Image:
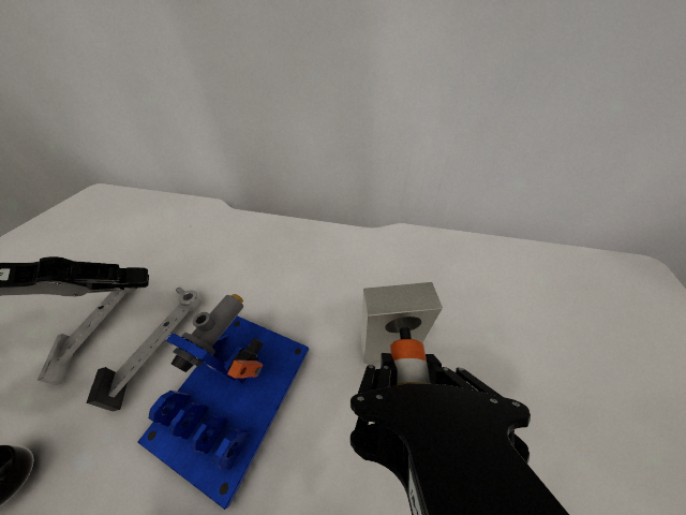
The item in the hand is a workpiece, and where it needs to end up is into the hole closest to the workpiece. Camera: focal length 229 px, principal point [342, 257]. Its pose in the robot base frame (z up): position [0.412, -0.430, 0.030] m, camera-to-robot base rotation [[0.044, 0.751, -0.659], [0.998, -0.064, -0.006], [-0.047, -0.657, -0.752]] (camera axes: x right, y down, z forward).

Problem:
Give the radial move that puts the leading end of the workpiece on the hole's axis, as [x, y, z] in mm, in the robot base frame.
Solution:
[0.0, 0.5, -2.7]
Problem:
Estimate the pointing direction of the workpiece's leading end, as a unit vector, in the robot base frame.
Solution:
[-1.00, 0.10, 0.03]
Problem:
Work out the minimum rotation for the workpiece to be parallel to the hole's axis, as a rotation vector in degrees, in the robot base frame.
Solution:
[0, -1, 8]
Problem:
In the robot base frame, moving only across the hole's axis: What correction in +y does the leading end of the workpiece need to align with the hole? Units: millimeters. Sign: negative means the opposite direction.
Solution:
0.5
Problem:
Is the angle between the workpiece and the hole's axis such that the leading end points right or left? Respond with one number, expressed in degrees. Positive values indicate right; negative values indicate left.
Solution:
8
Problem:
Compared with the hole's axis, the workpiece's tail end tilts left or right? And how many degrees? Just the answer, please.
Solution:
8° left
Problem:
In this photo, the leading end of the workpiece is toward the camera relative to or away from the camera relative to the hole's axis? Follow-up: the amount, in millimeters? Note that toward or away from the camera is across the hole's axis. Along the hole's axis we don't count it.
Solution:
Hard to tell from this view: somewhere between 8.0 mm toward and 2.0 mm away. I'd look again from closer, or from another side.
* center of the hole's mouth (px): [403, 325]
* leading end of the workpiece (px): [404, 329]
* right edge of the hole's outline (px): [421, 321]
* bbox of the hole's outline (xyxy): [385, 316, 421, 333]
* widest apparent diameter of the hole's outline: 37 px
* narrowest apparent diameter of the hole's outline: 15 px
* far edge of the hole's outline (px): [405, 332]
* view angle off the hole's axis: 67°
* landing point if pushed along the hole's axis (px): [403, 324]
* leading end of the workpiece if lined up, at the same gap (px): [404, 330]
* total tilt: 8°
